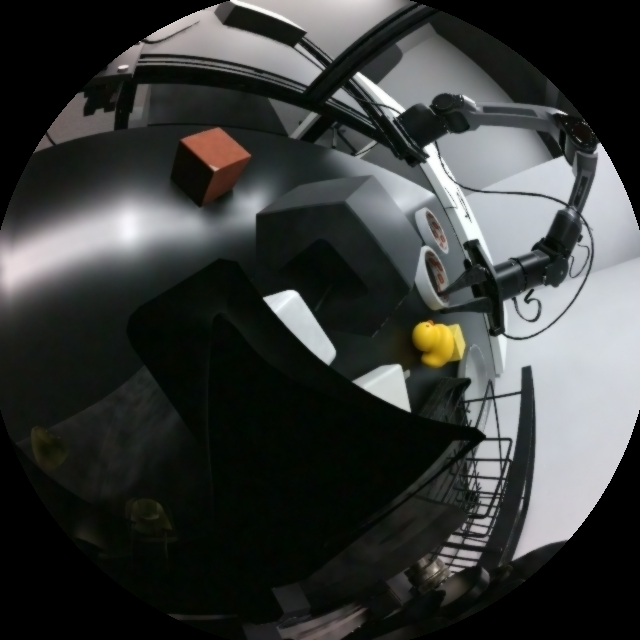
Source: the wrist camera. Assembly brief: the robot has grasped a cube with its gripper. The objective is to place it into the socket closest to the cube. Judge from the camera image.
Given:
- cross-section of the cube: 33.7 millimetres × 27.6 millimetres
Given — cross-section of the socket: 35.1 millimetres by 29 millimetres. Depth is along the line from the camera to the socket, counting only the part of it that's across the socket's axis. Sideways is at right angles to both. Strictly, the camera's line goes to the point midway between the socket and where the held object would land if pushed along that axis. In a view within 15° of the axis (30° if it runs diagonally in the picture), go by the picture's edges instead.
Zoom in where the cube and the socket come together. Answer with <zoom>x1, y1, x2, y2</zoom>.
<zoom>240, 180, 420, 360</zoom>
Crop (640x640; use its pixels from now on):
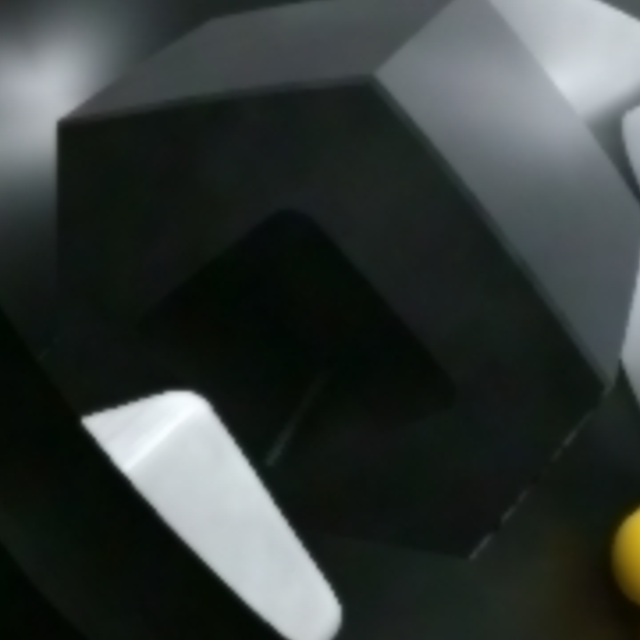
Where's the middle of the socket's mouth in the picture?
(283, 358)
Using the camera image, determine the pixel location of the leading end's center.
(181, 511)
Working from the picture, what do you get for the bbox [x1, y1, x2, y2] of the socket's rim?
[127, 197, 469, 475]
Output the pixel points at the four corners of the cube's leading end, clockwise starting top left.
(39, 428), (205, 375), (358, 612), (166, 600)
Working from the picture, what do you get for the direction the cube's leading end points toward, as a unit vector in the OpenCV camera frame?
[0.56, -0.63, 0.54]
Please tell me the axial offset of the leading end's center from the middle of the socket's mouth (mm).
24.3 mm
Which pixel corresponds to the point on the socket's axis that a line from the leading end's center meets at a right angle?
(180, 509)
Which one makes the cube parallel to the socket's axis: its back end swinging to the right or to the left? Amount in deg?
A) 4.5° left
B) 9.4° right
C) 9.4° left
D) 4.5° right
B
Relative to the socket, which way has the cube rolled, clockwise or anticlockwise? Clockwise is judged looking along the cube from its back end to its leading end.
clockwise
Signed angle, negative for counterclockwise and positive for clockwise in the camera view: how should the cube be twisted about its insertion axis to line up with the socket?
-8.1°
